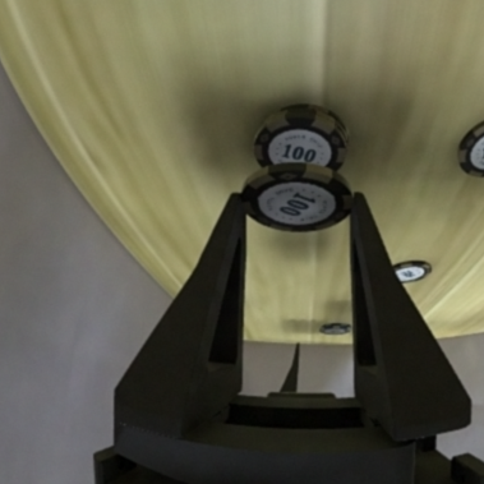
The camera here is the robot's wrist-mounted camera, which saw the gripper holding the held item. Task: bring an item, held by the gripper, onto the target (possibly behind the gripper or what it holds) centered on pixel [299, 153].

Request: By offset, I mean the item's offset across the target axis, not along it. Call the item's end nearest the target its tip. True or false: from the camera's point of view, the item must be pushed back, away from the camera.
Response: True
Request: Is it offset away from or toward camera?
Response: Toward
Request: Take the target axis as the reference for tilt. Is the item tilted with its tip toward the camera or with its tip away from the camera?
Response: It's tilted 3° with its tip toward the camera.
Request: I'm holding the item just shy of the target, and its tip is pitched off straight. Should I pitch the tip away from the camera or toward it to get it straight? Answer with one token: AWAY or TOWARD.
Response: AWAY
